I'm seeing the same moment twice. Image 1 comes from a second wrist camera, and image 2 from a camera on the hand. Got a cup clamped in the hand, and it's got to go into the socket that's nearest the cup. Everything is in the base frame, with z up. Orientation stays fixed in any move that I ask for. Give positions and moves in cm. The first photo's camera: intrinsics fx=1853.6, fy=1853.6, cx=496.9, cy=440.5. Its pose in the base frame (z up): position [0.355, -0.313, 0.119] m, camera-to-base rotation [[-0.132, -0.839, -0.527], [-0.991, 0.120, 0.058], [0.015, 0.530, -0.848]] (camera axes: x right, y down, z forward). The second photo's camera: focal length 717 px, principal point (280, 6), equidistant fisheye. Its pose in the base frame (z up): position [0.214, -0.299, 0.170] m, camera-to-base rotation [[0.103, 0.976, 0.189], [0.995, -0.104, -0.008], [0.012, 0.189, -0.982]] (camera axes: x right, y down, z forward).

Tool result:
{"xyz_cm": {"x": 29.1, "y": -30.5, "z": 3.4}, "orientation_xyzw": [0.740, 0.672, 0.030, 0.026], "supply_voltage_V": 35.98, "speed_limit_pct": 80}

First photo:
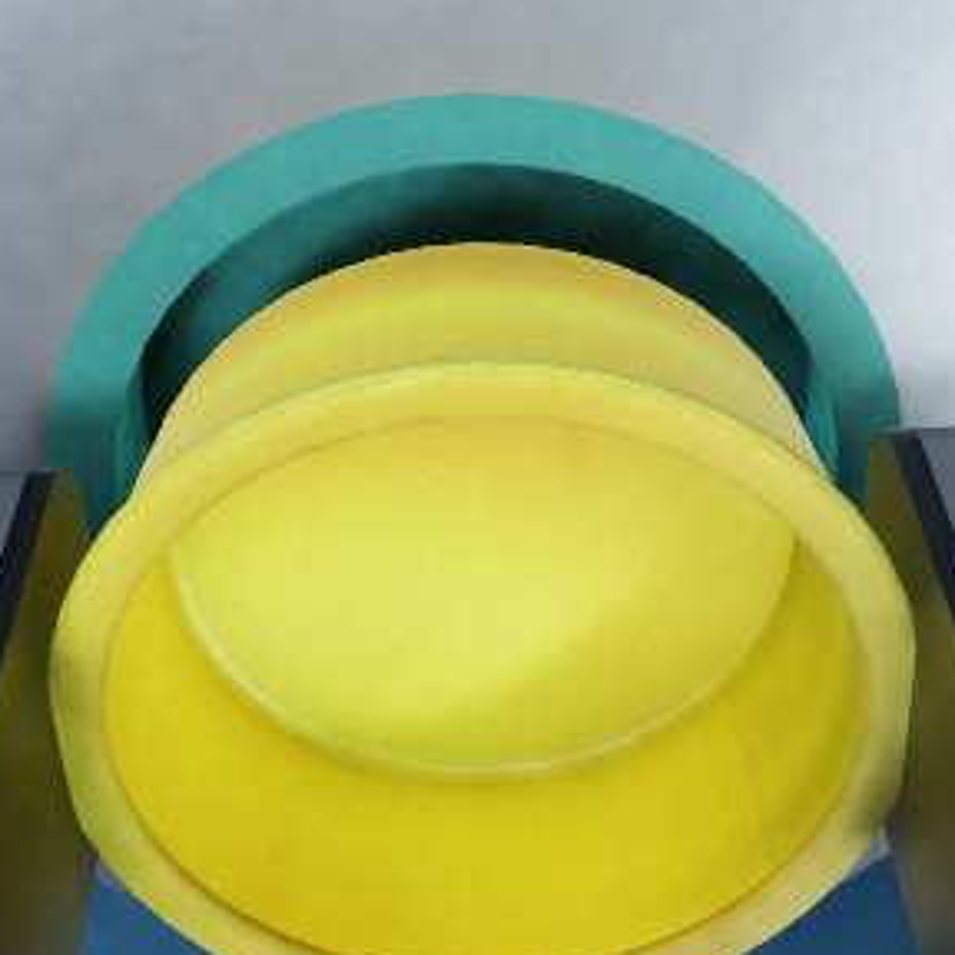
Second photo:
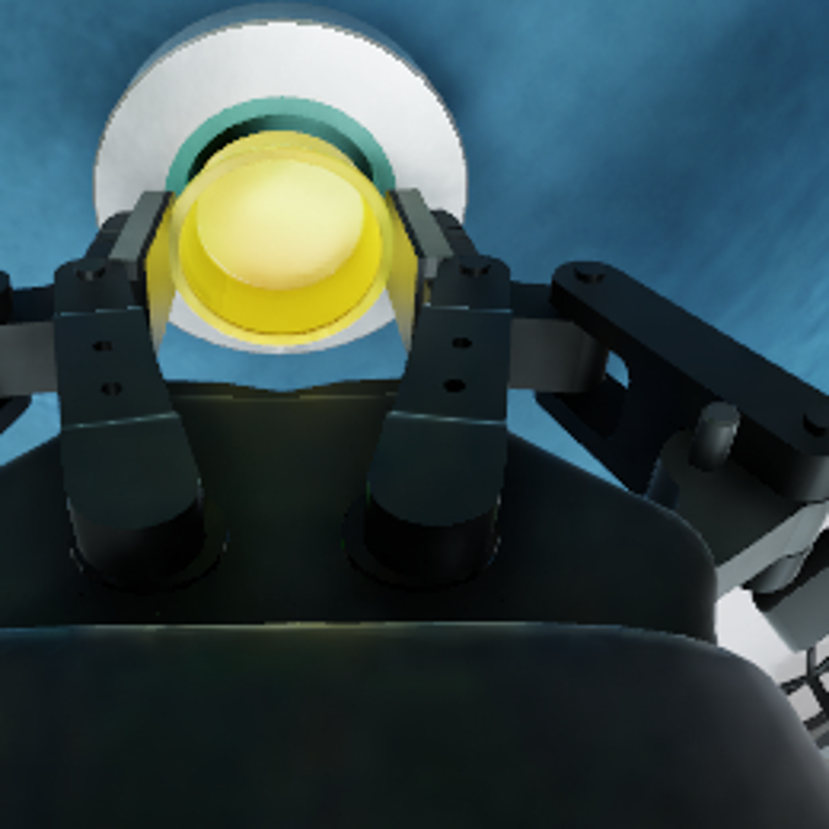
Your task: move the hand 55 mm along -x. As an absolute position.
{"x": 23.6, "y": -30.5, "z": 3.4}
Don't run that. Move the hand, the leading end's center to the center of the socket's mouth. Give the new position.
{"x": 29.1, "y": -30.5, "z": 3.0}
